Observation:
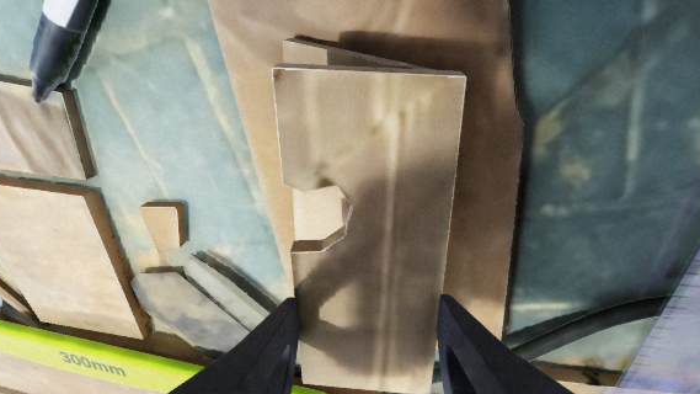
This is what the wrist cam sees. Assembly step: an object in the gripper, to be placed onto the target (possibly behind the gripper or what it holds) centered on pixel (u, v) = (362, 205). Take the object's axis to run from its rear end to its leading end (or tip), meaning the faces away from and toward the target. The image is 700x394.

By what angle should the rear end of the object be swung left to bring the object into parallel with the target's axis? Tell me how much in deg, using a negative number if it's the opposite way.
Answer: 8
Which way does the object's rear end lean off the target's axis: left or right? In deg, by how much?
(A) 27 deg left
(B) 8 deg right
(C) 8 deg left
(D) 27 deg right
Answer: B
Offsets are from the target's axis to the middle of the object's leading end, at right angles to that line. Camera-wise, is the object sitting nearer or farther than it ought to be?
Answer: farther
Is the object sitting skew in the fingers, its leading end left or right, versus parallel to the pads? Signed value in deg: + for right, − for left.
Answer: 0
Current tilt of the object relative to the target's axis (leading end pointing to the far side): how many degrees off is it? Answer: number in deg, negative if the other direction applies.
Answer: 8
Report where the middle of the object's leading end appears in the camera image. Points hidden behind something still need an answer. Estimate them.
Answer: (367, 253)
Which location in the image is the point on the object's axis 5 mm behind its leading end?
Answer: (367, 262)
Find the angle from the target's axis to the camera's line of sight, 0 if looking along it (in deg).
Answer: 30
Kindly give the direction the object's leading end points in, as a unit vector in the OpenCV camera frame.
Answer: [0.04, -0.43, 0.90]
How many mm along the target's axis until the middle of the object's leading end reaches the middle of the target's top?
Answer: 20.3 mm
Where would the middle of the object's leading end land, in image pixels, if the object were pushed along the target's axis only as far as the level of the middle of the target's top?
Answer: (378, 221)
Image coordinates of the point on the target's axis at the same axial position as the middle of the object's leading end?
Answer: (349, 235)
